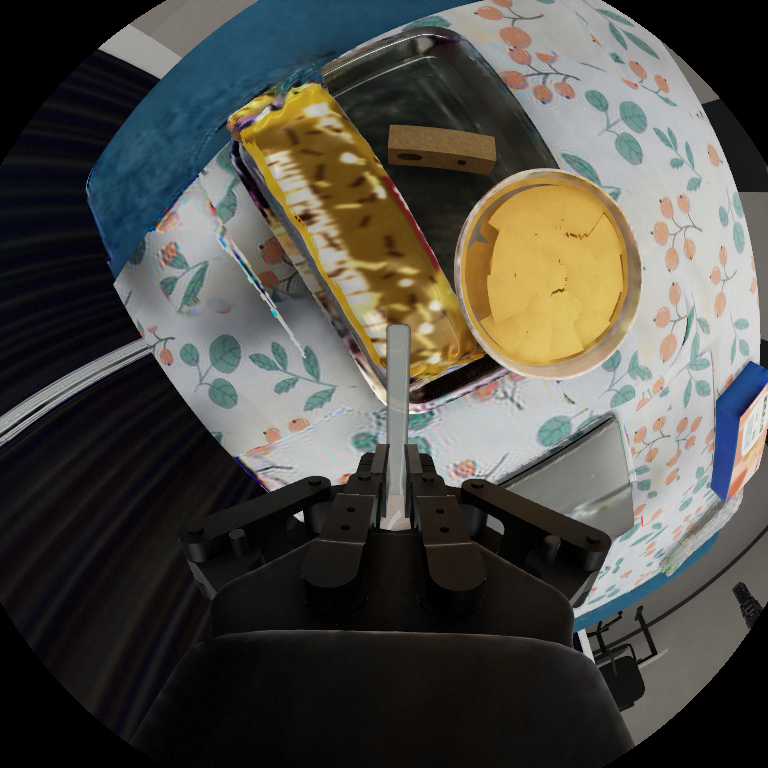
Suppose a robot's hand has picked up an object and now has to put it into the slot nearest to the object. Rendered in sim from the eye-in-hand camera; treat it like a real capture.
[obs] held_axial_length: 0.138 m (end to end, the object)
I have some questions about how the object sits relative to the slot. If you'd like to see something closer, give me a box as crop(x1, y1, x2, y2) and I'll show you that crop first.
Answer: crop(230, 90, 580, 440)
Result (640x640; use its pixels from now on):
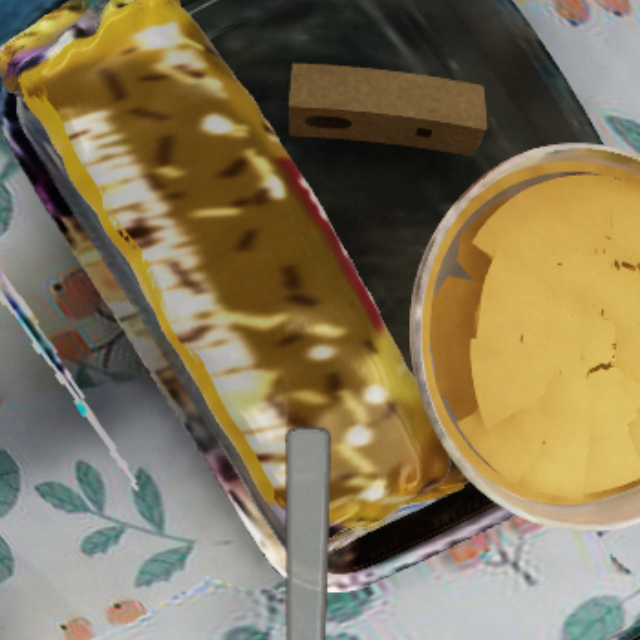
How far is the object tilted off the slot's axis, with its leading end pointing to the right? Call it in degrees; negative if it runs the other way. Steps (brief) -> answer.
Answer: Leading end at (308, 427)
50 mm back along its center line: (306, 612)
If it were straight, that would be at (294, 611)
The difference has a component of 11.9 px to the right
At about 3.66 px/mm, that's 11.9 / 3.66 = 3.3 mm
Its rear end leans asin(3.3 / 50) = 4° that way, so its leading end points to the left
=> -4
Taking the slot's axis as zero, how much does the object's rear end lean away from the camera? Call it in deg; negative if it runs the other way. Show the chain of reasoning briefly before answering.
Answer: If it were straight, the object would be seen about 85° from end-on
It's seen about 84° from end-on
Its rear end leans 85 - 84 = 1° nearer to the camera, so its leading end points further from the camera
=> -1
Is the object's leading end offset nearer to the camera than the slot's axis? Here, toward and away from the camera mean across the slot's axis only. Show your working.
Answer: Leading end at (308, 427), slot at (327, 122)
Gap along the axis ≈ 100.6 mm
Pushed straight in, it lands at (328, 112)
Its miss has a component of 9.7 px nearer to the camera
Scale that way ≈ 1.77 px/mm
Offset = 9.7 / 1.77 = 5.5 mm
=> yes
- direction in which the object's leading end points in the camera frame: [0.01, -1.00, -0.10]
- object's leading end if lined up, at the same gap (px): (308, 429)
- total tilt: 4°
